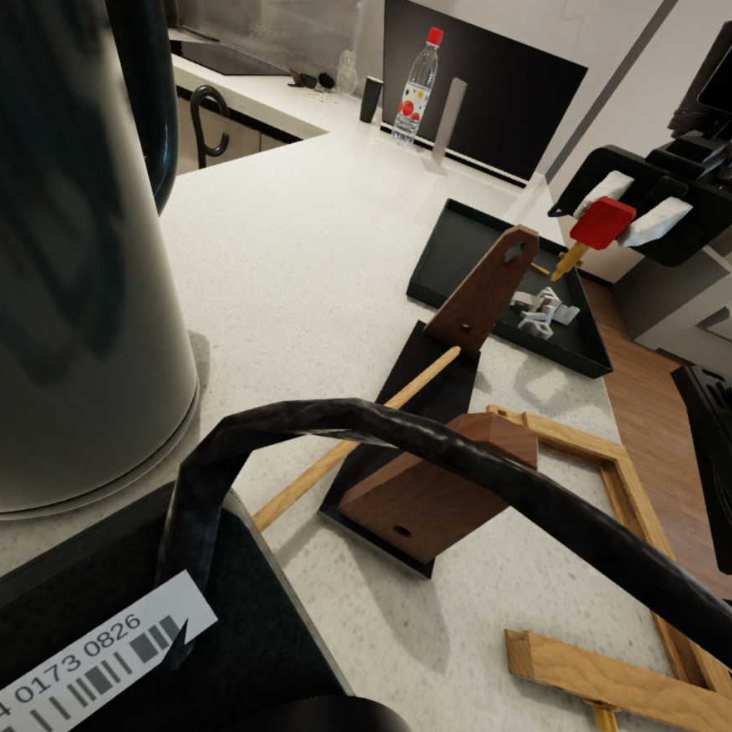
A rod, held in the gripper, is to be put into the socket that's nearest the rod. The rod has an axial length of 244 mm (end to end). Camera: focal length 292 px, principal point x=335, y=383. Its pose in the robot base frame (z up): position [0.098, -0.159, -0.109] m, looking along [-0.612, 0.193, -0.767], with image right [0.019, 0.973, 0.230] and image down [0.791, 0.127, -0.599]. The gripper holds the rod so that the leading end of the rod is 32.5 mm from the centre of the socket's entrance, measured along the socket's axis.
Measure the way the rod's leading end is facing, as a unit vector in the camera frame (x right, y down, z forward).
[0.68, -0.45, 0.58]
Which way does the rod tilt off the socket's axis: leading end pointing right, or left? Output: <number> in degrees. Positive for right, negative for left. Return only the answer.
+16.2
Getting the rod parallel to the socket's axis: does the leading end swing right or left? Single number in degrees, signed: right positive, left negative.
-16.2
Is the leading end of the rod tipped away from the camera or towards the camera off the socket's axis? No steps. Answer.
away
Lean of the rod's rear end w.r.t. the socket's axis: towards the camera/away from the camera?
towards
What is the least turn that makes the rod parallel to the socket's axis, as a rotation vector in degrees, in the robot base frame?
[1, 1, 18]
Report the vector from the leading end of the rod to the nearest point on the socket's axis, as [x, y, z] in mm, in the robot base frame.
[0.4, 0.7, 0.2]
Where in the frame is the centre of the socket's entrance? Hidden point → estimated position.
x=464, y=329
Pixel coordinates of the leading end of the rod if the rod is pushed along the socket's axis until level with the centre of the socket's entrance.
x=463, y=328
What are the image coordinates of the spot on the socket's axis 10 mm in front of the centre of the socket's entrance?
x=463, y=334
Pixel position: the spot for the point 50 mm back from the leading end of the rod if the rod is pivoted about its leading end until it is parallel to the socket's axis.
x=445, y=387
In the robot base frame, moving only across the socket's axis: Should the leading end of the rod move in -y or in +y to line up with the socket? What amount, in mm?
+y, 0.7 mm
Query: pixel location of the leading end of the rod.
x=457, y=348
